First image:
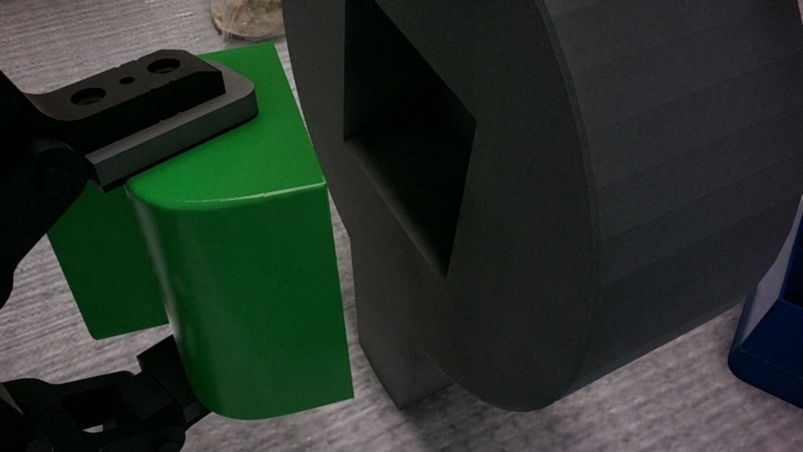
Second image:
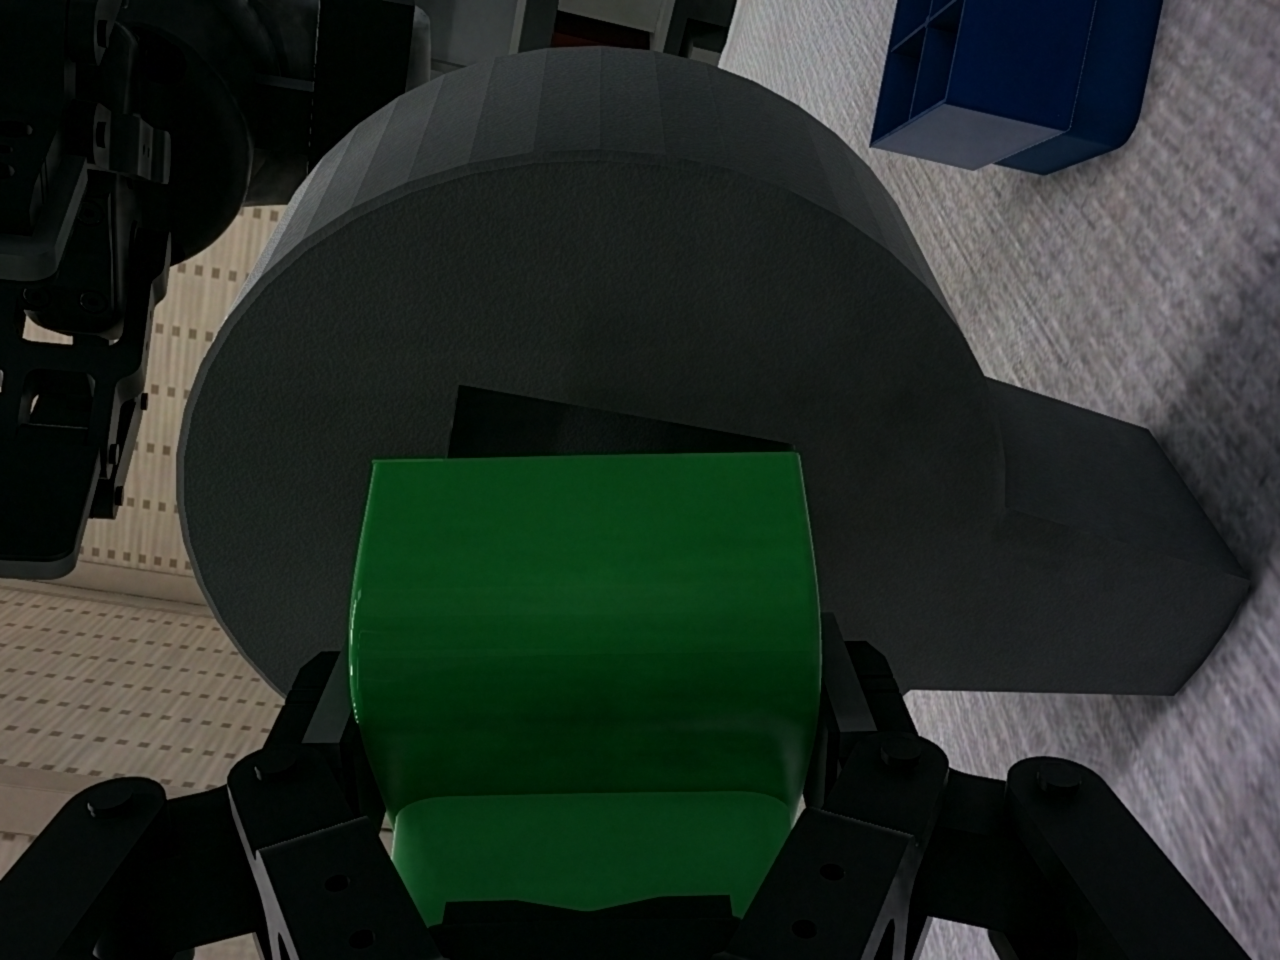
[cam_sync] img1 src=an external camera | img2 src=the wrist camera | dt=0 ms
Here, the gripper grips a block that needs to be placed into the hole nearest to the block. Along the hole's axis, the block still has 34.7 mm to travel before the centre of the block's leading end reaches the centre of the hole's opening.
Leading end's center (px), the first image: [312, 216]
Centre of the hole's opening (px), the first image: [397, 133]
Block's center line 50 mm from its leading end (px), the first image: [97, 262]
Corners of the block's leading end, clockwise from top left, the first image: [272, 39], [326, 182], [354, 400], [303, 237]
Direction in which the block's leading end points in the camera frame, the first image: [0.96, -0.21, 0.19]
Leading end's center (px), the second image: [592, 583]
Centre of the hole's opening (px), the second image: [595, 547]
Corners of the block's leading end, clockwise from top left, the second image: [369, 458], [801, 451], [766, 680], [427, 687]
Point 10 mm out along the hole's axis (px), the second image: [594, 579]
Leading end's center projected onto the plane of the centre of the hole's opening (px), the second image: [593, 463]
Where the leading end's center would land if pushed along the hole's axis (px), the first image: [436, 170]
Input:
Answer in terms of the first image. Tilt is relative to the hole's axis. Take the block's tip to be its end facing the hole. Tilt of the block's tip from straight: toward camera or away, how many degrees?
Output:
Toward, 10°
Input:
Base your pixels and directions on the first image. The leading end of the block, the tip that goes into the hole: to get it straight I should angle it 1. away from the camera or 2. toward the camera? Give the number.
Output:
1
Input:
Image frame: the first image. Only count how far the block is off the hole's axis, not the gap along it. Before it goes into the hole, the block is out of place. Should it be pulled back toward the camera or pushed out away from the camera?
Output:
Pushed out
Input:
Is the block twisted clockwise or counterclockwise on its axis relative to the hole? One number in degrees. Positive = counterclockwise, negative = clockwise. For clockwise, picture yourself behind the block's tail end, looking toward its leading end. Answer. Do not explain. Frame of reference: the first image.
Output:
13
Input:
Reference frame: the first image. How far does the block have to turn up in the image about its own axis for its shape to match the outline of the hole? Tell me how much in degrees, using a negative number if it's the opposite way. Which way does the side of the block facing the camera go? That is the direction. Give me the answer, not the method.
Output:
-13
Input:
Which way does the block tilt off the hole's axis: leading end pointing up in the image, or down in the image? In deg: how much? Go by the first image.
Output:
Down, 8°
